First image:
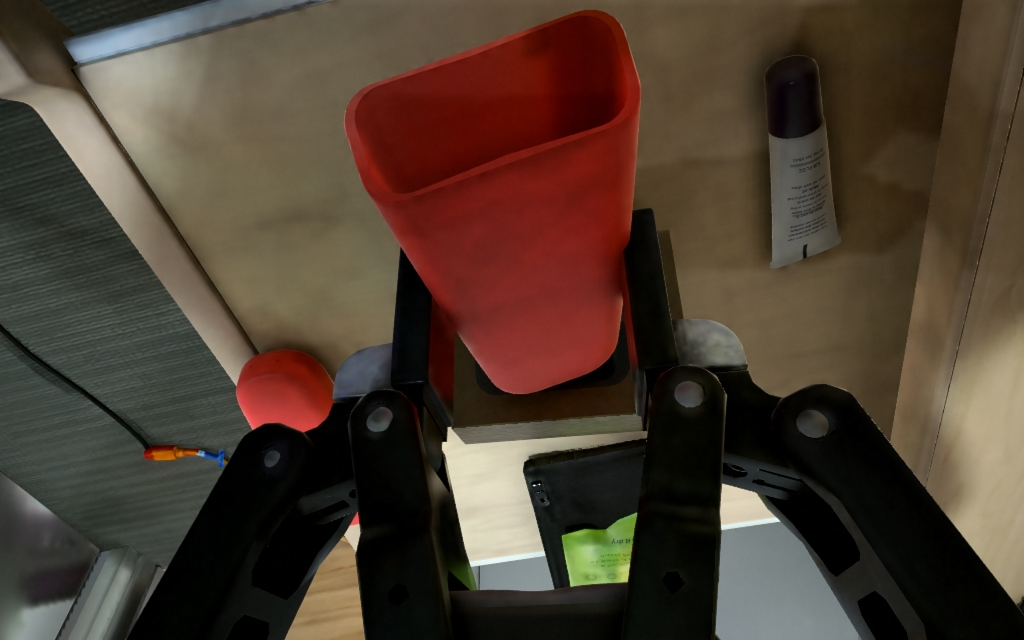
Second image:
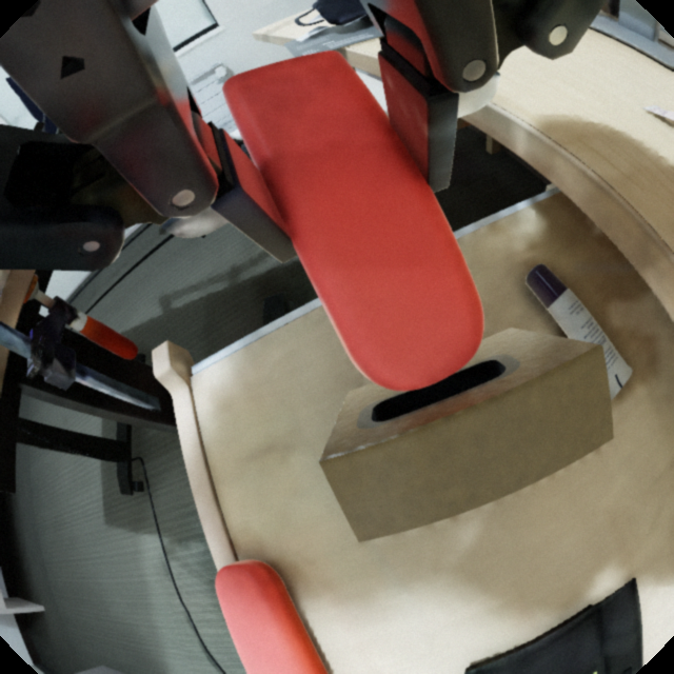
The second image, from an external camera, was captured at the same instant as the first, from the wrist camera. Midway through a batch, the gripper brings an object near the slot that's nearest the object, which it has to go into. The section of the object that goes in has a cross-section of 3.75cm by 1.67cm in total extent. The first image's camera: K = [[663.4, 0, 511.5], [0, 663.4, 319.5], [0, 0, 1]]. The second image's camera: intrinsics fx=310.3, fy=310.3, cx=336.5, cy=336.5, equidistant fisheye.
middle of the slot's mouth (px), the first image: (552, 355)
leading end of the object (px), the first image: (554, 362)
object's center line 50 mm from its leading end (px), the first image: (535, 285)
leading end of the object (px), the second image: (436, 377)
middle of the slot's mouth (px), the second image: (438, 389)
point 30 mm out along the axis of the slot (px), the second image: (399, 283)
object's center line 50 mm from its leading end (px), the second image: (356, 203)
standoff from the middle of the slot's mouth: 4.5 mm
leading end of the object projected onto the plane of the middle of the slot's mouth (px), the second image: (442, 392)
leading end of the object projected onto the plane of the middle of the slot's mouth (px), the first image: (554, 366)
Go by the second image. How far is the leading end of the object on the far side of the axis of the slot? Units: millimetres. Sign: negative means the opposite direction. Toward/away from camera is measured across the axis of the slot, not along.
-3.5
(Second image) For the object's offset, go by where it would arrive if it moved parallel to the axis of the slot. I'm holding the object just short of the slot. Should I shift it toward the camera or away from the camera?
I should shift it away from the camera.
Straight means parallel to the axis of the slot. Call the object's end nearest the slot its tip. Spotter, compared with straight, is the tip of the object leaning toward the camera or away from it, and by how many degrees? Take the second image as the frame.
Toward the camera, 3°
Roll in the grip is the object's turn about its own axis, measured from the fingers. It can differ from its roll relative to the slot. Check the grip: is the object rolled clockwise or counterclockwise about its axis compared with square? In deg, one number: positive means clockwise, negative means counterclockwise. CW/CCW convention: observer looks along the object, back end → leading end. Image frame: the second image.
-16
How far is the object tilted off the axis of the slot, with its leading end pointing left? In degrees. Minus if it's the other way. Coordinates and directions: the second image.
-3
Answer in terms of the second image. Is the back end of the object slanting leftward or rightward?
It slants leftward.
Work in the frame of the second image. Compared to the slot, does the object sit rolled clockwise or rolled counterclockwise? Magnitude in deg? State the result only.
counterclockwise, 15°
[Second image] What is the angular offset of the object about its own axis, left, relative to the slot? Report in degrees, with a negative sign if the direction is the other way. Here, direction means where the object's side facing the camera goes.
-15
